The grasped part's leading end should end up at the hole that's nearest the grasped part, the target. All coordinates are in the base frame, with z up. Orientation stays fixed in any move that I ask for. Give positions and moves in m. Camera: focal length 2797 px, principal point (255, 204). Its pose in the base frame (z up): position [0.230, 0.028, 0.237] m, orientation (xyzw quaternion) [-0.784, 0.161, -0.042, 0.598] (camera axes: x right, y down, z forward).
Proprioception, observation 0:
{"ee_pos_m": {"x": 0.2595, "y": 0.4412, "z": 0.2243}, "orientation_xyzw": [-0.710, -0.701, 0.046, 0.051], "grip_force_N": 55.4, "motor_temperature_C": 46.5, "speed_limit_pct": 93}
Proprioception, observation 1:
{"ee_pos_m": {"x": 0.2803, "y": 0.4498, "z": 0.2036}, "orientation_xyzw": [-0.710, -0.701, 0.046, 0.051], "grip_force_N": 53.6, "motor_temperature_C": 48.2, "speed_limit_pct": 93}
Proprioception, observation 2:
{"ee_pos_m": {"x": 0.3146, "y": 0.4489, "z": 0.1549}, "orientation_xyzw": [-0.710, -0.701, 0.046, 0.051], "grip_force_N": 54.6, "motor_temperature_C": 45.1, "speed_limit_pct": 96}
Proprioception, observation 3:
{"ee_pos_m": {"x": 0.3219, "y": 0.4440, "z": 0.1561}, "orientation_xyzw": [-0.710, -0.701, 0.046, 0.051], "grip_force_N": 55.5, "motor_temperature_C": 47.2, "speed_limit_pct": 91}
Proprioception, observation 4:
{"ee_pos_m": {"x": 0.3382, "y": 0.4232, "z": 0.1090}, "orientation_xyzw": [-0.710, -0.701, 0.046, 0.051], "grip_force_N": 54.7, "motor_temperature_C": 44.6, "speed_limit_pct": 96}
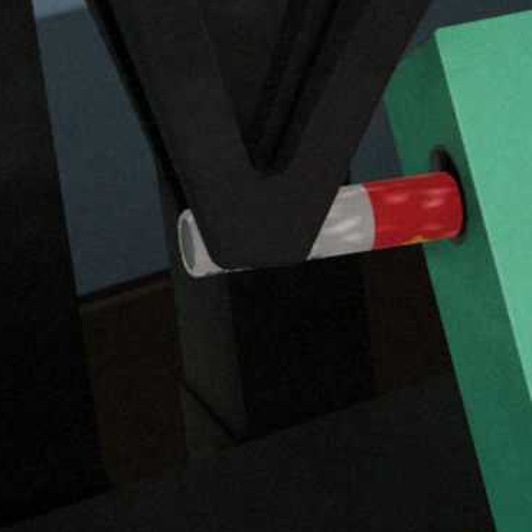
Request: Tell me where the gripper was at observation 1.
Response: {"x": 0.2803, "y": 0.4498, "z": 0.2036}
